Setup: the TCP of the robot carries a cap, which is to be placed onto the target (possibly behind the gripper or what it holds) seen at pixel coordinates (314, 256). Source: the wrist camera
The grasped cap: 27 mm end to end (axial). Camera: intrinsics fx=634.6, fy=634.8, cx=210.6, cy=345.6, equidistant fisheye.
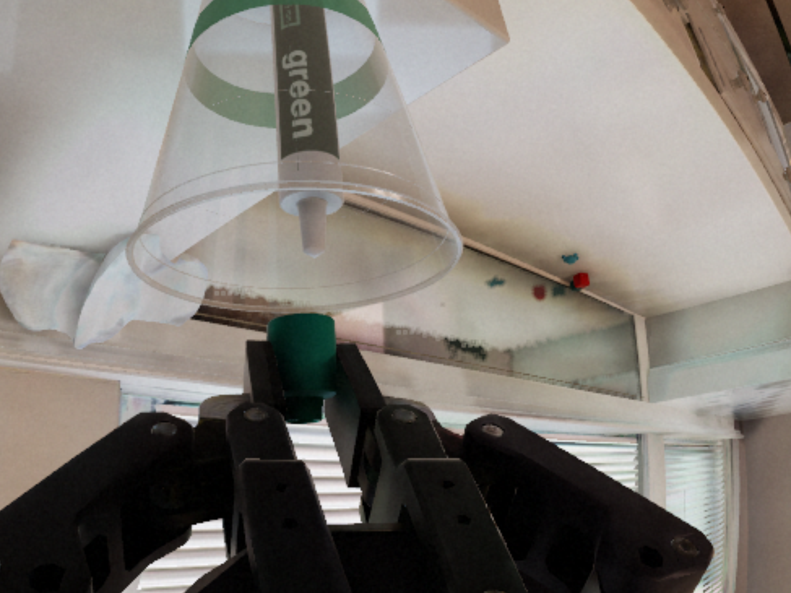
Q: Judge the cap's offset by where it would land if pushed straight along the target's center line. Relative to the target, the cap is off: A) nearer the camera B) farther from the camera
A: B
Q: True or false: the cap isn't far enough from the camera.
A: False
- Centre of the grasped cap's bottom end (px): [300, 321]
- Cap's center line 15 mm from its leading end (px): [301, 375]
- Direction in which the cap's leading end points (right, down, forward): [0.02, -0.97, 0.25]
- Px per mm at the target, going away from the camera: 1.4
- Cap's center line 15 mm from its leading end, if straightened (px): [301, 375]
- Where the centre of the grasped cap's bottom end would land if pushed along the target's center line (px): [299, 265]
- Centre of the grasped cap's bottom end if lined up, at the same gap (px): [316, 314]
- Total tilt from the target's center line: 0.9 deg
